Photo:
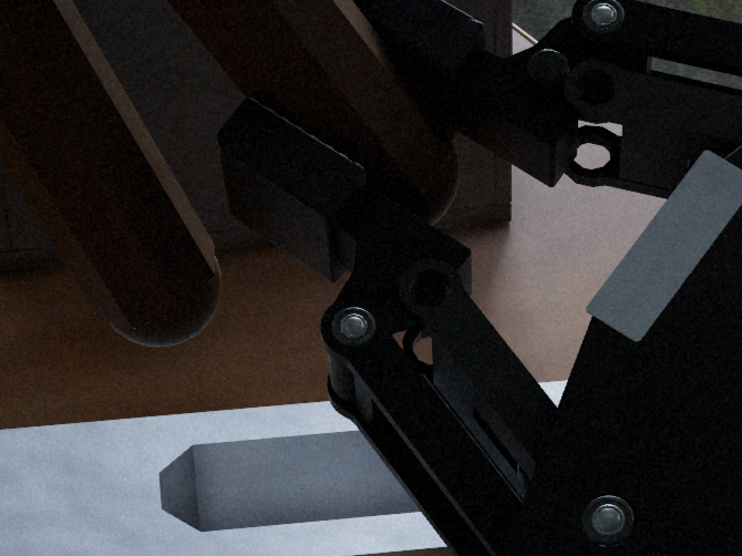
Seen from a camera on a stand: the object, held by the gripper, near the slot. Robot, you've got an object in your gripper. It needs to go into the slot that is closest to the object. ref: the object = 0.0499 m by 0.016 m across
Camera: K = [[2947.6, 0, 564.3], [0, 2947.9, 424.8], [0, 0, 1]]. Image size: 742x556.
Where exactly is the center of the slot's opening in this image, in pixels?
[354, 473]
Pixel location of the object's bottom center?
[307, 273]
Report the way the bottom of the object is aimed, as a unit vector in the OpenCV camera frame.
[0.44, 0.68, 0.59]
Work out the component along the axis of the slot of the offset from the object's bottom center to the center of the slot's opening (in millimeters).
31.1
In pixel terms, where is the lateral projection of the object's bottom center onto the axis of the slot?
[346, 288]
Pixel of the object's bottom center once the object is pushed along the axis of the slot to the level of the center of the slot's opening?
[316, 458]
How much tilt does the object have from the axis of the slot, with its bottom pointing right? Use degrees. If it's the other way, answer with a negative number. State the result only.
27
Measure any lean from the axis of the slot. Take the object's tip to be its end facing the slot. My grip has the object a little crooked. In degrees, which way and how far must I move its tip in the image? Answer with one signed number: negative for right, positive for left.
27°
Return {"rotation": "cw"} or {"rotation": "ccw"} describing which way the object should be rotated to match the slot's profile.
{"rotation": "ccw"}
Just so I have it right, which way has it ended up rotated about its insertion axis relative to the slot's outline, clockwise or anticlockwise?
Clockwise
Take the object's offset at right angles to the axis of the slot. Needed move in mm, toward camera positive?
3.4 mm
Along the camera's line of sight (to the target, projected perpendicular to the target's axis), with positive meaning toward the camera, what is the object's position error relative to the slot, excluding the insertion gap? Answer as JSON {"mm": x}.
{"mm": -3.4}
